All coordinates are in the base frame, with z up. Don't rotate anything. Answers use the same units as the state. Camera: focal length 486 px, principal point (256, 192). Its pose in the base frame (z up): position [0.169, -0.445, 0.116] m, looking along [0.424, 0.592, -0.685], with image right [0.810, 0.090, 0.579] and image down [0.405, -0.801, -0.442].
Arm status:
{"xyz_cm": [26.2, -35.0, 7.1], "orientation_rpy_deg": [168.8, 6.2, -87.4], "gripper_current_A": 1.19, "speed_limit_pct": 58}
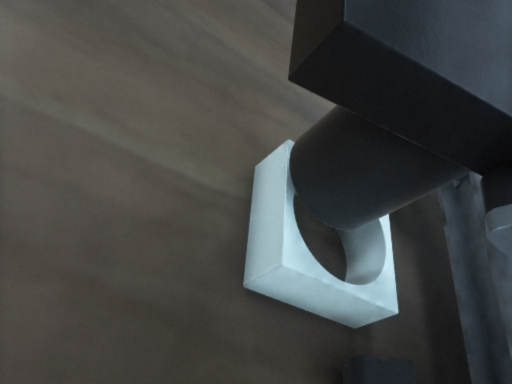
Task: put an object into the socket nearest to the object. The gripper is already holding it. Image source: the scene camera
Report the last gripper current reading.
1.19 A
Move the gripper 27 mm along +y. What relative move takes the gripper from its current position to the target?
[0.0, 2.7, 0.0]
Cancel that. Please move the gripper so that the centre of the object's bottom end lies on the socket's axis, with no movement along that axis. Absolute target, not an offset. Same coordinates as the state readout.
[27.0, -36.2, 7.1]
